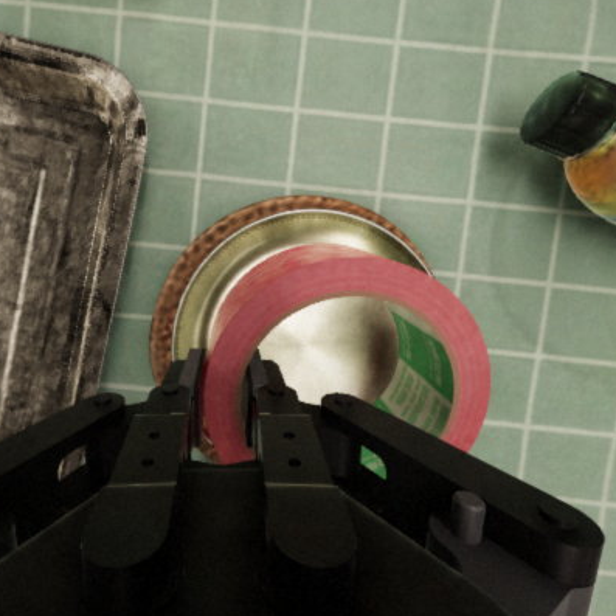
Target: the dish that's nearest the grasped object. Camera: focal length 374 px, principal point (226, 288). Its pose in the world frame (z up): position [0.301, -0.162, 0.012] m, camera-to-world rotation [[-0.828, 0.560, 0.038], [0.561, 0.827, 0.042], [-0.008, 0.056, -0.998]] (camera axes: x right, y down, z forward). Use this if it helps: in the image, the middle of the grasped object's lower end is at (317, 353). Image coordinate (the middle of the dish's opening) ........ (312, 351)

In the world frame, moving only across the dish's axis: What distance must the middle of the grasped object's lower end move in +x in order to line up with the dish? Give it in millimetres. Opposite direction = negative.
1.0
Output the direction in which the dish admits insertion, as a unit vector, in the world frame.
[0.00, 0.00, -1.00]
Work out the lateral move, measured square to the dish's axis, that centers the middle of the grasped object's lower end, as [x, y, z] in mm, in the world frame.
[1.0, 0.9, 0.0]
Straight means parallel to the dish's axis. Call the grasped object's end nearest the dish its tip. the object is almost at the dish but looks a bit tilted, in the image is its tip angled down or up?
its tip is angled up.
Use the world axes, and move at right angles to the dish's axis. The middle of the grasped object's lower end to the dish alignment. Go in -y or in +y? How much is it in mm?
0.9 mm +y
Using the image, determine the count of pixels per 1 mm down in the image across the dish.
2.0
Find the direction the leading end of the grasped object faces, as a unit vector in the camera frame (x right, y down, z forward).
[0.00, -0.22, 0.97]
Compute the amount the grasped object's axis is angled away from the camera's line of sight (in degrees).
26
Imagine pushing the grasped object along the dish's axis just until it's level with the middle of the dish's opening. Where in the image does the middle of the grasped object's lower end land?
(312, 348)
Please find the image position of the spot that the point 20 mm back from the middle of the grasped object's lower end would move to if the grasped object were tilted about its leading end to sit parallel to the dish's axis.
(329, 364)
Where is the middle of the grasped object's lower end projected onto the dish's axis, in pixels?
(316, 355)
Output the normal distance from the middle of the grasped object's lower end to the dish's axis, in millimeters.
1.3
